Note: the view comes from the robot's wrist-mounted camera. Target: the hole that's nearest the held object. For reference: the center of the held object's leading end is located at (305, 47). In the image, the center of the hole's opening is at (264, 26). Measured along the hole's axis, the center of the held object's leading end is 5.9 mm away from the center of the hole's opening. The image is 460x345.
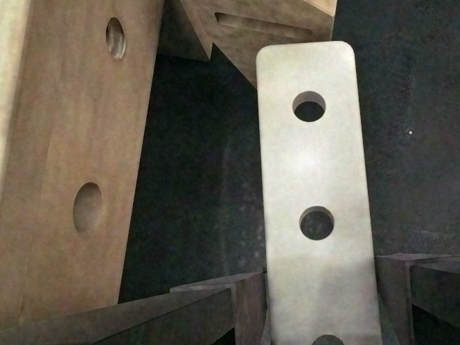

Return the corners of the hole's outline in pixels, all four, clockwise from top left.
(213, 11), (312, 29), (311, 41), (218, 24)

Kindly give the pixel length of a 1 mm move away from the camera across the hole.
1.6

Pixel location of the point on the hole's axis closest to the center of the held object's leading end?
(261, 44)

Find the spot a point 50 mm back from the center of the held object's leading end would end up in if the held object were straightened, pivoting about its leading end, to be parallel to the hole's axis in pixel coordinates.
(280, 203)

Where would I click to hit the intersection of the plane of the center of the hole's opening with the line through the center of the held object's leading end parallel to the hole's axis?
(307, 29)

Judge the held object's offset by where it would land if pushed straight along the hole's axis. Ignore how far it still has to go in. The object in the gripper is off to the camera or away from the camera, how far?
To the camera, 5 mm.

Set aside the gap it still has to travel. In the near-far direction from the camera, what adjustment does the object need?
Move it farther from the camera.

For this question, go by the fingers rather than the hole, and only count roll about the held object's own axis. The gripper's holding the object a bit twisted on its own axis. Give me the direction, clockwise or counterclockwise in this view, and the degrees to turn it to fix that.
Counterclockwise, 2.3°

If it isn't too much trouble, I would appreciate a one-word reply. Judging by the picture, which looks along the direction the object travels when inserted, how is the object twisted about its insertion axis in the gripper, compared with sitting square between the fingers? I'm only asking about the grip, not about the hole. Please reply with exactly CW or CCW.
CW

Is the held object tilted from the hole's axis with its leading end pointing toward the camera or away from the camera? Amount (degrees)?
Away, 10.3 deg

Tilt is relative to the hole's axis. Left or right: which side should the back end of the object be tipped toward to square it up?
Left

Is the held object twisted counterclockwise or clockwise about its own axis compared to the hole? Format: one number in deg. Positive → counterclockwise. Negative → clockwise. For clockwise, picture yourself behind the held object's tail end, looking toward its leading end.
2.8

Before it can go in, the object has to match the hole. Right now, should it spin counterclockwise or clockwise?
clockwise

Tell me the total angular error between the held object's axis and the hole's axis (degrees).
15.2 deg
